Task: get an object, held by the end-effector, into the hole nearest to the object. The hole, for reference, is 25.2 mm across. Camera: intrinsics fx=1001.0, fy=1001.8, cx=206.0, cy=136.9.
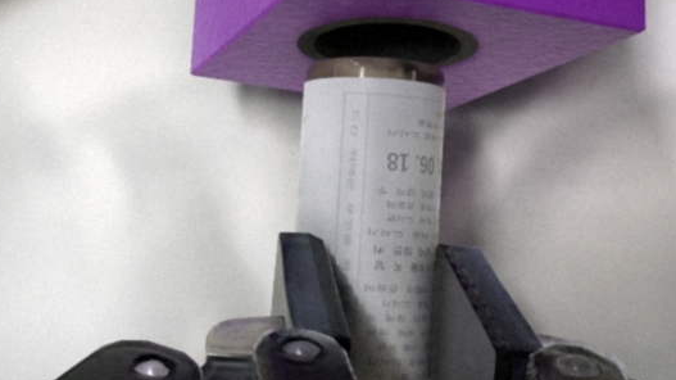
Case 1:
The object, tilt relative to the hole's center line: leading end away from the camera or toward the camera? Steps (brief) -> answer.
If it were straight, the object would be seen about 73° from end-on
It's seen about 81° from end-on
Its rear end leans 81 - 73 = 8° away from the camera, so its leading end points toward the camera
Answer: toward
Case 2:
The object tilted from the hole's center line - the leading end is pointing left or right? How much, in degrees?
right, 1°
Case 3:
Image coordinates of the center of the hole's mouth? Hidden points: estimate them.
(386, 46)
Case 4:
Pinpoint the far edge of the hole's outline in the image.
(385, 67)
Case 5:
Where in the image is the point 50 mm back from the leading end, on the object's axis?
(359, 359)
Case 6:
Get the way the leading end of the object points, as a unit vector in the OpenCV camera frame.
[0.07, -0.99, 0.08]
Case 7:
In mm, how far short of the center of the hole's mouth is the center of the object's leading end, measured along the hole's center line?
3.6 mm
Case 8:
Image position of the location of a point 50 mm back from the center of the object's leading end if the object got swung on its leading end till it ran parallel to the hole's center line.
(365, 362)
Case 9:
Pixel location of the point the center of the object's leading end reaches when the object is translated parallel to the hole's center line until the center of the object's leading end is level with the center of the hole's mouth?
(375, 46)
